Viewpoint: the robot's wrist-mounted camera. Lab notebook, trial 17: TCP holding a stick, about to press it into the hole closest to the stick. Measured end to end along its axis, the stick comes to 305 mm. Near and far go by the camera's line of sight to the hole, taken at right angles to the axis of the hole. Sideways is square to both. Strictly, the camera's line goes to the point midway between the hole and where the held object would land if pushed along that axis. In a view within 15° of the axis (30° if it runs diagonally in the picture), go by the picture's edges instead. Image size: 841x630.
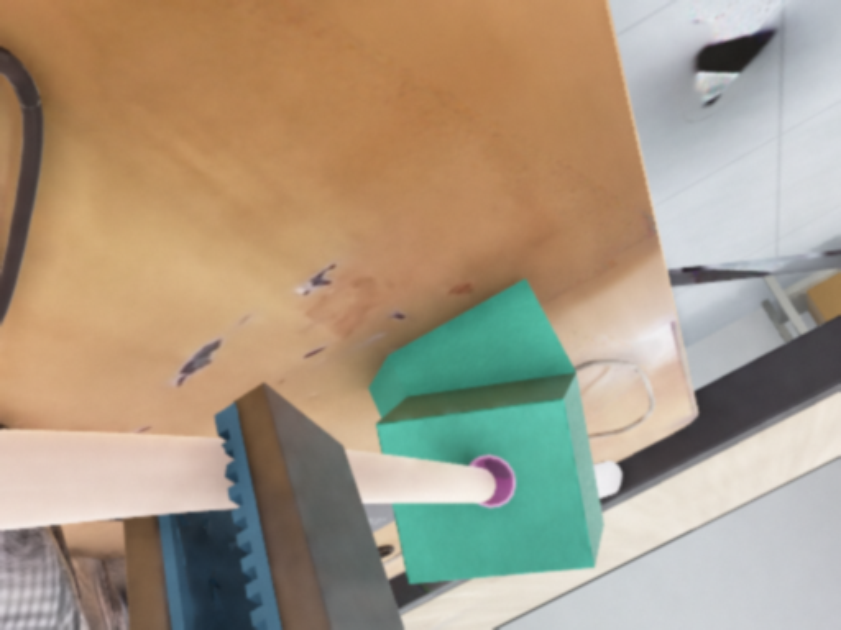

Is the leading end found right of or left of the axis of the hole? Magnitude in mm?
2.3 mm left
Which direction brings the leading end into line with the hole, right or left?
right
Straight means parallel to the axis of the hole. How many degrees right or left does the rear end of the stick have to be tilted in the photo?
11.2° right.
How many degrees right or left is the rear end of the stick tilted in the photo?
11.2° left.
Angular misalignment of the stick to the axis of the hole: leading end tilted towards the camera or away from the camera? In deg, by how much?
13.7 degrees away
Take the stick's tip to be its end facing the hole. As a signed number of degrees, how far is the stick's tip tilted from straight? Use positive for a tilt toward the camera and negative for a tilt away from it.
-13.7°
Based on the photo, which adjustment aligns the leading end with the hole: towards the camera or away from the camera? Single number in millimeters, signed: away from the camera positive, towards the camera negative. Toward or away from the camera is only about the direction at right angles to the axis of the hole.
-1.5
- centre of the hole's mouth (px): (489, 481)
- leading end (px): (478, 485)
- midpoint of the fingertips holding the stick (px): (237, 463)
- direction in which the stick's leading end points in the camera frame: [0.30, 0.15, 0.94]
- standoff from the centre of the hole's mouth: 3.8 mm
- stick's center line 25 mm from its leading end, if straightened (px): (461, 512)
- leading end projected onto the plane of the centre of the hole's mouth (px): (481, 481)
